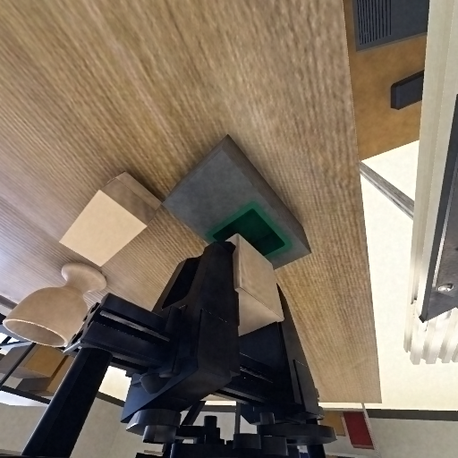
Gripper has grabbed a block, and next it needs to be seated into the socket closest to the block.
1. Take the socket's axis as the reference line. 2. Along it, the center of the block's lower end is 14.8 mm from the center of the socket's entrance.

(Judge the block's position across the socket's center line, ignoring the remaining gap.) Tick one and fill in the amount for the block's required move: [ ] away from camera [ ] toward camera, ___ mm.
Toward camera, 4 mm
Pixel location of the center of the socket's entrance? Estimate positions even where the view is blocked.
x=248, y=240
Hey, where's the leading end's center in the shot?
x=234, y=262
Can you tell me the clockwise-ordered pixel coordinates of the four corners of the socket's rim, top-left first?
x=211, y=235, x=252, y=207, x=286, y=244, x=245, y=265
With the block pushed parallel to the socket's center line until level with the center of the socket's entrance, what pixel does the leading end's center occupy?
x=236, y=243
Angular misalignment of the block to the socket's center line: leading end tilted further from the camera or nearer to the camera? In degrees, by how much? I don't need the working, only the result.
0°
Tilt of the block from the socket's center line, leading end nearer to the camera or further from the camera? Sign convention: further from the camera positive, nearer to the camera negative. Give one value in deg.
0
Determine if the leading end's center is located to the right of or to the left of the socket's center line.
Left
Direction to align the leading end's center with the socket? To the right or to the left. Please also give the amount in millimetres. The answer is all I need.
Right, 7 mm
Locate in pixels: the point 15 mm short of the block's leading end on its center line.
x=235, y=286
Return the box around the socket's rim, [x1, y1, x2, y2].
[211, 207, 286, 265]
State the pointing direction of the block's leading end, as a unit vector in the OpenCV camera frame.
[0.01, -0.61, 0.79]
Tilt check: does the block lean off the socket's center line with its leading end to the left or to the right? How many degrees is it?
Left, 5°
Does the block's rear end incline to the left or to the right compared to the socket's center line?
Right
